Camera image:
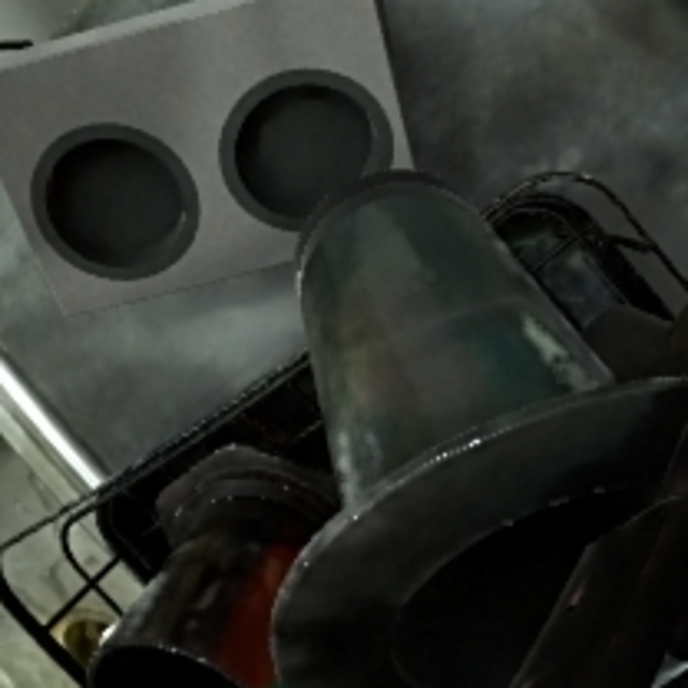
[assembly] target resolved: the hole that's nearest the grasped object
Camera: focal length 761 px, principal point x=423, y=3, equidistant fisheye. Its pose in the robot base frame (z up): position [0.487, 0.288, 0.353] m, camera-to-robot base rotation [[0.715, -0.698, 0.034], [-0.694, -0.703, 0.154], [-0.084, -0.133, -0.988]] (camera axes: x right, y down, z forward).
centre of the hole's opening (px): x=307, y=154
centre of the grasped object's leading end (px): x=393, y=262
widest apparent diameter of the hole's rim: 145 px
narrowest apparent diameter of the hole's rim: 134 px
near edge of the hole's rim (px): x=284, y=87
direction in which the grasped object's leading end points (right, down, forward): [-0.23, -0.12, 0.97]

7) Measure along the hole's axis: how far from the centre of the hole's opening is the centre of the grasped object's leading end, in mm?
Unclear at this size: probably 63 to 93 mm. A closer look would help.
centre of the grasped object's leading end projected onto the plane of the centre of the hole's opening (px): x=342, y=140

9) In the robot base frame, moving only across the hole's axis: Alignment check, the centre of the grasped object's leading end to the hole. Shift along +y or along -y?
+y

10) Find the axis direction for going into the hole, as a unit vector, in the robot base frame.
[0.00, 0.47, -0.88]

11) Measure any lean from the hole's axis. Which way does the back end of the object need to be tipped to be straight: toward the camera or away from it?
The back end needs to be tipped away from the camera.

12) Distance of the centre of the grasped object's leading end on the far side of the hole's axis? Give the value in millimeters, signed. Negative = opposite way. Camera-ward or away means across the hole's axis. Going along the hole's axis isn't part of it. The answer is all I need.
-0.8

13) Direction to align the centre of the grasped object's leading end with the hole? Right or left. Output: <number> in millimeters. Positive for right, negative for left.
-14.3

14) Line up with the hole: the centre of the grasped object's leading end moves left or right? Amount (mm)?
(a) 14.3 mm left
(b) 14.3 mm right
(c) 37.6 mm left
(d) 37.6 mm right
a
